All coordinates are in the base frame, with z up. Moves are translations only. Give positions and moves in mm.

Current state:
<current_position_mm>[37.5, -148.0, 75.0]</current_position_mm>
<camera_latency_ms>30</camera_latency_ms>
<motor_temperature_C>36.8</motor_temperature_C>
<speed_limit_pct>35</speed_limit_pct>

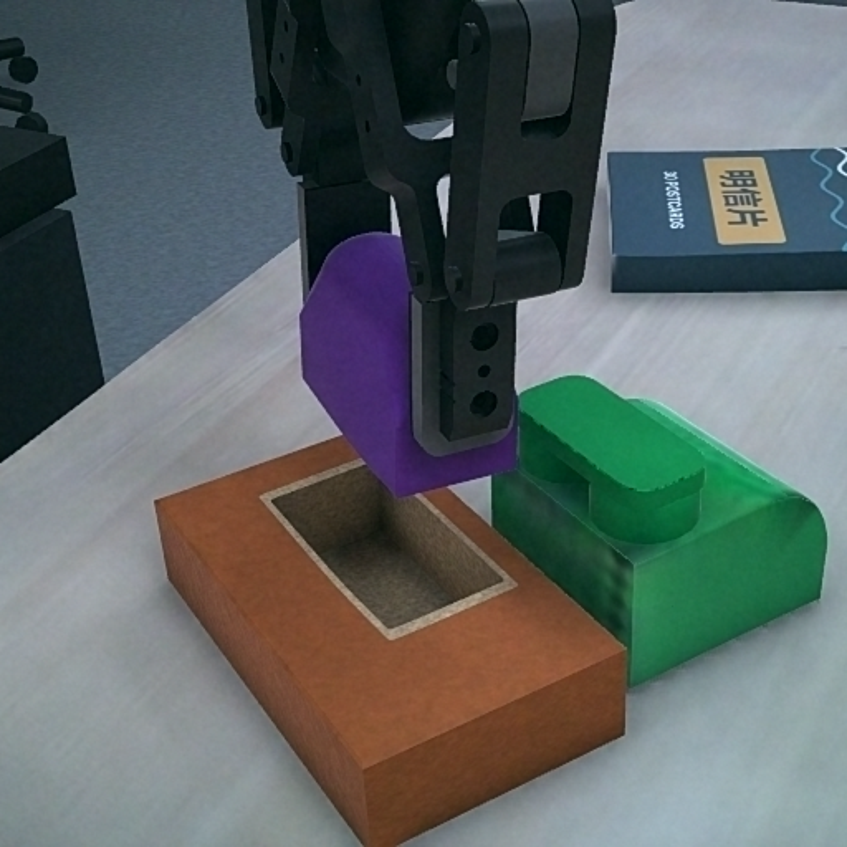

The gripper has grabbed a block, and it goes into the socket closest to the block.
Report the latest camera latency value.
30 ms
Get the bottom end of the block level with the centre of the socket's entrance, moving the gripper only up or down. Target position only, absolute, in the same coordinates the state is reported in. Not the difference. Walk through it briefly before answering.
Now at [37.5, -148.0, 75.0]
Move by [0.0, 0.0, -31.6]
x: 37.5 + 0.0 = 37.5
y: -148.0 + 0.0 = -148.0
z: 75.0 - 31.6 = 43.4
So: [37.5, -148.0, 43.4]
